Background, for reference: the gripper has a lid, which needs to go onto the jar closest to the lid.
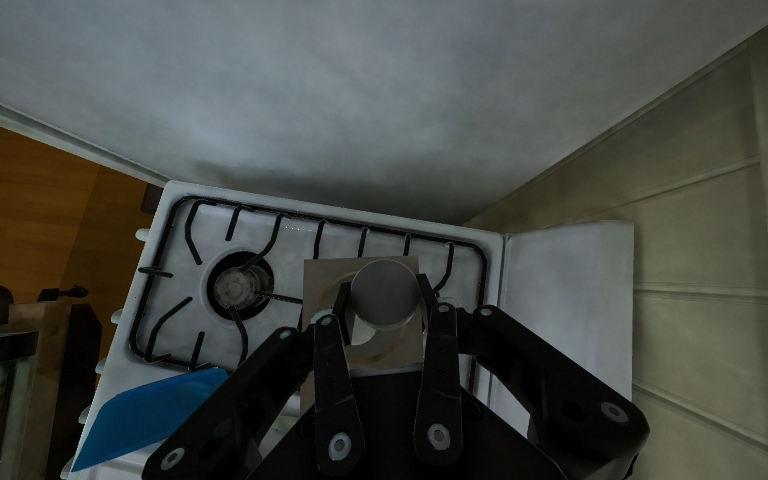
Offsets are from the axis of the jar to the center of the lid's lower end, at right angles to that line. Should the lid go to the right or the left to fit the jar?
It should go to the left.

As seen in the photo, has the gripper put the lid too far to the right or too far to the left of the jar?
It has put it too far to the right.

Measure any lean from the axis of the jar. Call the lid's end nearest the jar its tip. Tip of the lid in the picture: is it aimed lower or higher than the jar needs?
lower

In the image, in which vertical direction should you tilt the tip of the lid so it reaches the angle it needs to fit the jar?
Up

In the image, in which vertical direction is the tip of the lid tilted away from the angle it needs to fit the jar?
Down

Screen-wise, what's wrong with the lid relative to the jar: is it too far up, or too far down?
It's too far up on the screen.
